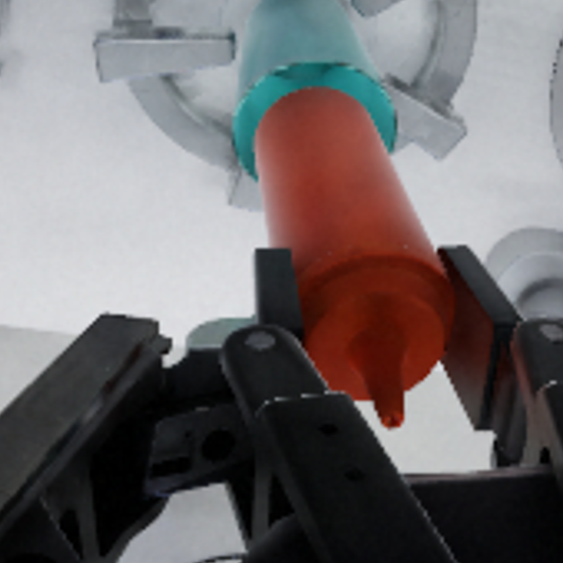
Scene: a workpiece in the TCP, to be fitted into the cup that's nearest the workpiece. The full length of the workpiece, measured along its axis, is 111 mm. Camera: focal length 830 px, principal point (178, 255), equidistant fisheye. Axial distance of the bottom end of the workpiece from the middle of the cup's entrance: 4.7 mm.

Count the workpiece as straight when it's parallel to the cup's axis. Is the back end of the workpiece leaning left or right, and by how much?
Right, 4.0°
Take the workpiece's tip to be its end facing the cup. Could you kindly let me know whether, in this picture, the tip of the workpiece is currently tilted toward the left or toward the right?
The tip is tilted toward the left.
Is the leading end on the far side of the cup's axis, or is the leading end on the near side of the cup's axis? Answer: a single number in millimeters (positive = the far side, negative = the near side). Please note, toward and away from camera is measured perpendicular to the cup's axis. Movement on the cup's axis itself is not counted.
0
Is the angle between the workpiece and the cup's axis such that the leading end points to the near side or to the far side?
far side
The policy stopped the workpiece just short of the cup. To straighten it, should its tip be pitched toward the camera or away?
Its tip should be pitched toward the camera.
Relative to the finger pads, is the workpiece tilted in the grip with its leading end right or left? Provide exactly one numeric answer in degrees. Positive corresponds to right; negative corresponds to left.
-1.1
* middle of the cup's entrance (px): (314, 134)
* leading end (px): (315, 144)
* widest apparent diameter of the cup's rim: 160 px
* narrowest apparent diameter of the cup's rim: 135 px
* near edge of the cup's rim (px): (303, 63)
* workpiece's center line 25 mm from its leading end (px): (328, 184)
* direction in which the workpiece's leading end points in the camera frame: [0.01, -0.53, 0.85]
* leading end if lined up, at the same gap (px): (316, 143)
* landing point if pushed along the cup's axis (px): (314, 135)
